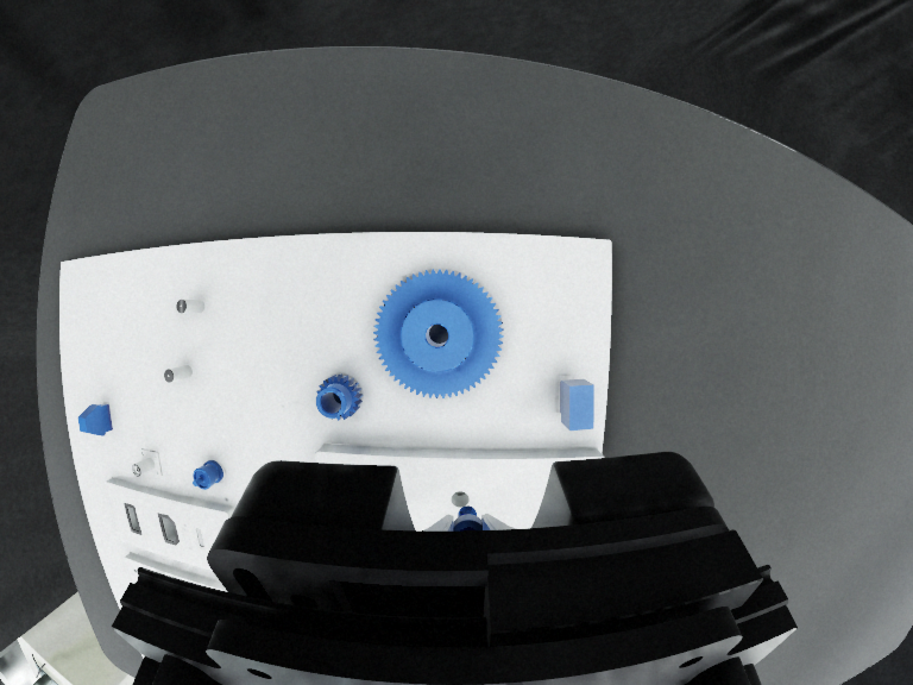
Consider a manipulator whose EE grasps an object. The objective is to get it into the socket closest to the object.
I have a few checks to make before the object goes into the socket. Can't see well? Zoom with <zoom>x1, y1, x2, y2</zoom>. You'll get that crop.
<zoom>400, 440, 540, 580</zoom>
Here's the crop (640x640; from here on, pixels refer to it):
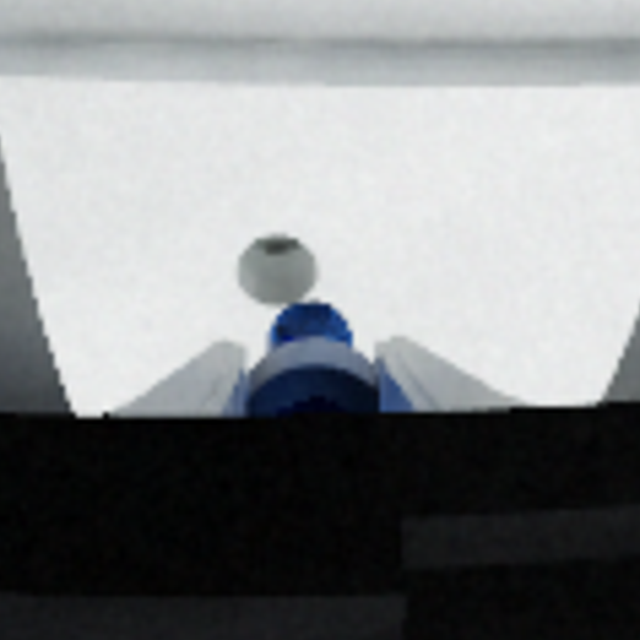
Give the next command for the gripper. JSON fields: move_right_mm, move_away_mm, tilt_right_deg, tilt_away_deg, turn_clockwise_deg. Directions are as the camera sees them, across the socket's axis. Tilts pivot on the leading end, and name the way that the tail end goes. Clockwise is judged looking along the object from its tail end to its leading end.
{"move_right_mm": -3.2, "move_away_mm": 5.5, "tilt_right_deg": 0, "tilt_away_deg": 11, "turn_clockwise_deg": 0}
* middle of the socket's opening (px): (277, 271)
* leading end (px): (309, 337)
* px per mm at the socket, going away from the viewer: 7.9
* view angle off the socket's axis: 26°
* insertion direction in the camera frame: [0.01, -0.07, 1.00]
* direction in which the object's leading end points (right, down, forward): [0.01, 0.12, 0.99]
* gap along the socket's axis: 27 mm
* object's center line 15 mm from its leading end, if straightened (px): (312, 413)
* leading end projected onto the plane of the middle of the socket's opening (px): (305, 227)
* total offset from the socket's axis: 6 mm
